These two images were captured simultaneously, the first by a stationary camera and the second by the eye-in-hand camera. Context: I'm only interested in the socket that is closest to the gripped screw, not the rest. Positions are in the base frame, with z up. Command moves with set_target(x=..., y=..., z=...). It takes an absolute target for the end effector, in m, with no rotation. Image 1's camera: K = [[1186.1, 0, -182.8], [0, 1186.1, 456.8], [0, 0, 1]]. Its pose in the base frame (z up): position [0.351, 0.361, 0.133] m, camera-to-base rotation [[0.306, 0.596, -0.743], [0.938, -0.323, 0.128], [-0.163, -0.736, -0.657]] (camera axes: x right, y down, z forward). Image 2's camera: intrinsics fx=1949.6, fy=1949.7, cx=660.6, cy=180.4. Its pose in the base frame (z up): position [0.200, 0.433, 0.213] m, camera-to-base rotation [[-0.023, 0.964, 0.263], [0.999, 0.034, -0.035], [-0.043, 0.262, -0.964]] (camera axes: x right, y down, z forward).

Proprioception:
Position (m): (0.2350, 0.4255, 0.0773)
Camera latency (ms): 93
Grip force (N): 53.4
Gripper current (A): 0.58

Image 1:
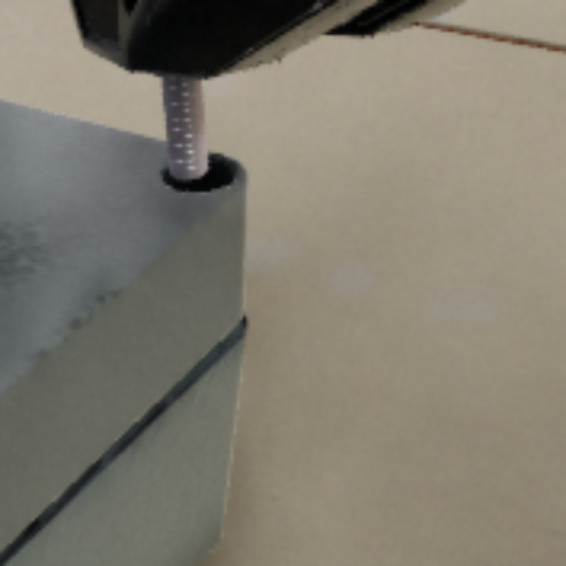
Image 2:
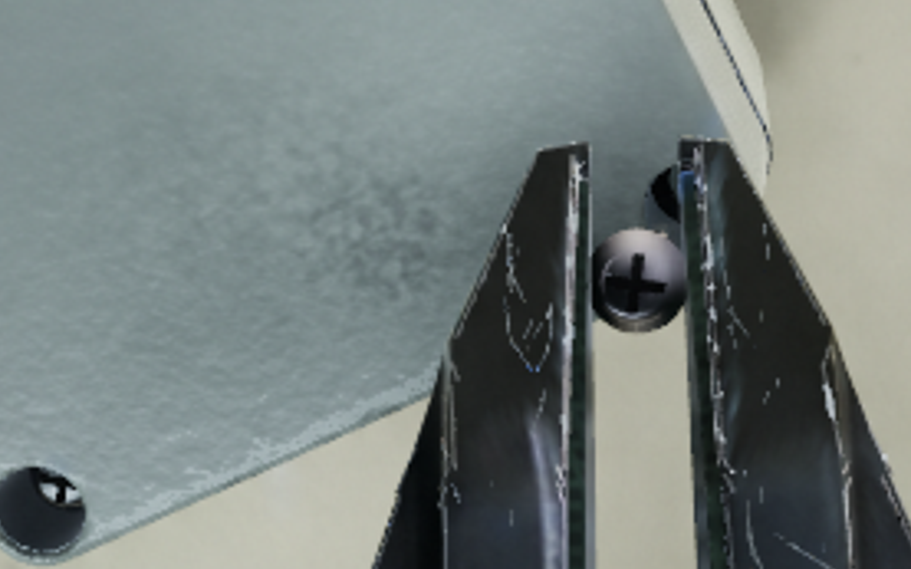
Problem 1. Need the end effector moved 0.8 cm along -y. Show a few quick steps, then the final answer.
Now at (0.2350, 0.4255, 0.0773)
Move by (0.0000, -0.0080, 0.0000)
x: 0.2350 + 0.0000 = 0.2350
y: 0.4255 - 0.0080 = 0.4175
z: 0.0773 + 0.0000 = 0.0773
Final answer: set_target(x=0.2350, y=0.4175, z=0.0773)

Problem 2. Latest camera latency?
93 ms
